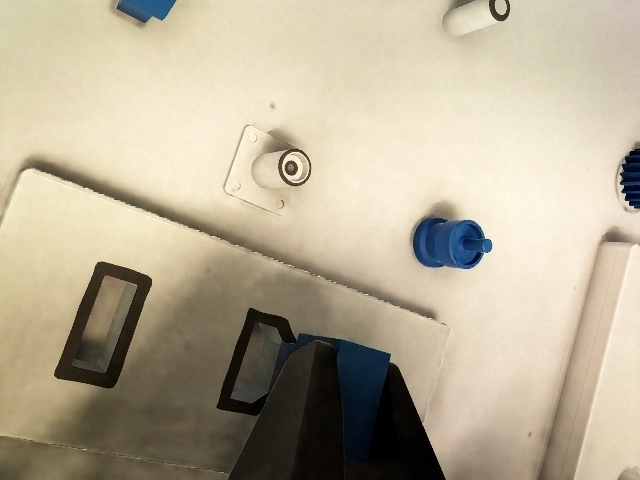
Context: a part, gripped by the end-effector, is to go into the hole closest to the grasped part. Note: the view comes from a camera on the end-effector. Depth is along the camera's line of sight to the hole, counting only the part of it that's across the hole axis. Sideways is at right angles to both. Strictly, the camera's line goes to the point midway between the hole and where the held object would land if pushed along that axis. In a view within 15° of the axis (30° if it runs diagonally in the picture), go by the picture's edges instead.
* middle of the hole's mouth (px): (261, 364)
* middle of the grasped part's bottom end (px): (287, 381)
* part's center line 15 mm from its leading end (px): (321, 391)
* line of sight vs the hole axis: 29°
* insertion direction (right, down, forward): [-0.51, -0.04, 0.86]
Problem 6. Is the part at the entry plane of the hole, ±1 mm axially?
no
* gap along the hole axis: 9.0 mm
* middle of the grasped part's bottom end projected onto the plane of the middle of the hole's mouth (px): (269, 372)
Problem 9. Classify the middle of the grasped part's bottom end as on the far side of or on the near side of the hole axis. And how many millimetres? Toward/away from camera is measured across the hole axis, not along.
2.9 mm to the far side
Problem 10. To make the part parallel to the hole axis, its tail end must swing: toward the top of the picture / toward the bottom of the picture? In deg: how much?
5° down
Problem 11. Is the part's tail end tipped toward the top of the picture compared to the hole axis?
yes
